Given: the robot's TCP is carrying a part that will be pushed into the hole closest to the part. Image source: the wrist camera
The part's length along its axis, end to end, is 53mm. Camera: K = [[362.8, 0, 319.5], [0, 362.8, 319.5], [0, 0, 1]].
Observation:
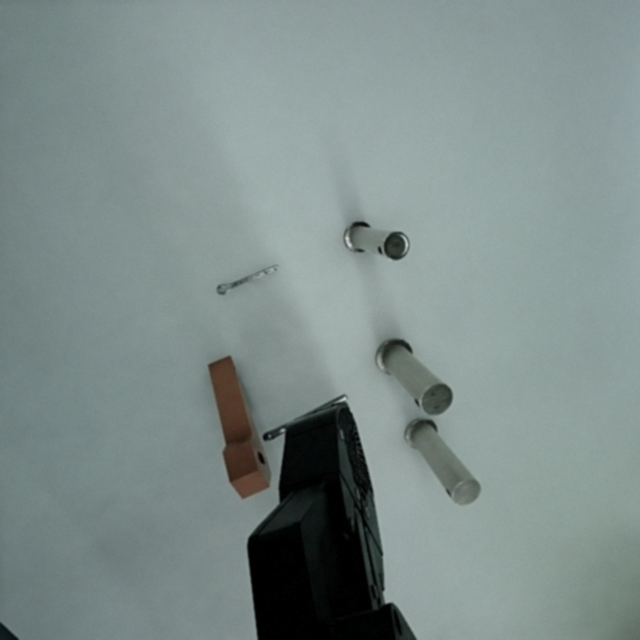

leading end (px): (263, 439)
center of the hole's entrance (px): (261, 457)
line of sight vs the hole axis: 77°
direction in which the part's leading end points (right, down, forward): [-0.90, 0.44, -0.07]
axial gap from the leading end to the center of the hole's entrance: 5.3 mm
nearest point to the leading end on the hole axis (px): (269, 454)
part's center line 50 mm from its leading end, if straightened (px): (343, 403)
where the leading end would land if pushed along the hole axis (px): (254, 442)

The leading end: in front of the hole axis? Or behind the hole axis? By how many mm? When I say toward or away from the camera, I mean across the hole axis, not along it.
Unclear from this view: somewhere between 10.0 mm in front and 1.0 mm behind. A closer look or another angle would help.

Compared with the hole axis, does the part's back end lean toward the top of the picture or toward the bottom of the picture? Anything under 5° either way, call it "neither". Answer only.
neither
